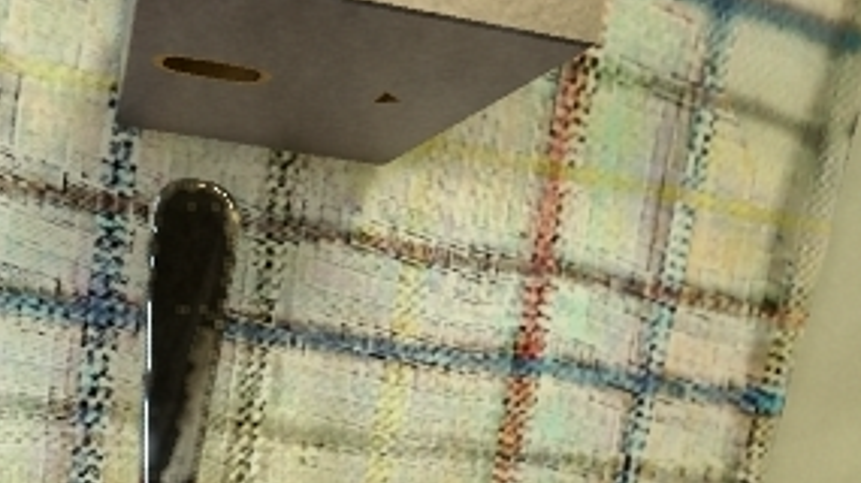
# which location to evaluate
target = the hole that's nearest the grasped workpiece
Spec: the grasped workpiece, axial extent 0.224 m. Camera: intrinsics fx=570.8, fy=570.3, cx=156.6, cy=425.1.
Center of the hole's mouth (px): (212, 70)
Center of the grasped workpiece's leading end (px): (199, 179)
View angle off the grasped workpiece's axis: 73°
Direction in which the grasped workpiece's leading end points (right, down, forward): [0.10, -0.99, -0.12]
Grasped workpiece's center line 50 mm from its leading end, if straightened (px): (175, 420)
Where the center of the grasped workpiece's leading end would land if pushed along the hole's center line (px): (210, 63)

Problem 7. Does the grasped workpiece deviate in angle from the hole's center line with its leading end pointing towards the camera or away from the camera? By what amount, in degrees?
Away, 1°

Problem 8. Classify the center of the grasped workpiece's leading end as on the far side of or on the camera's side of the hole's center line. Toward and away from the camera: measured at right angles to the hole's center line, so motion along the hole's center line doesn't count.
Camera's side

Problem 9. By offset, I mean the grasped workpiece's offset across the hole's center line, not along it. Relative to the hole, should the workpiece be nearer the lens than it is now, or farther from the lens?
Farther
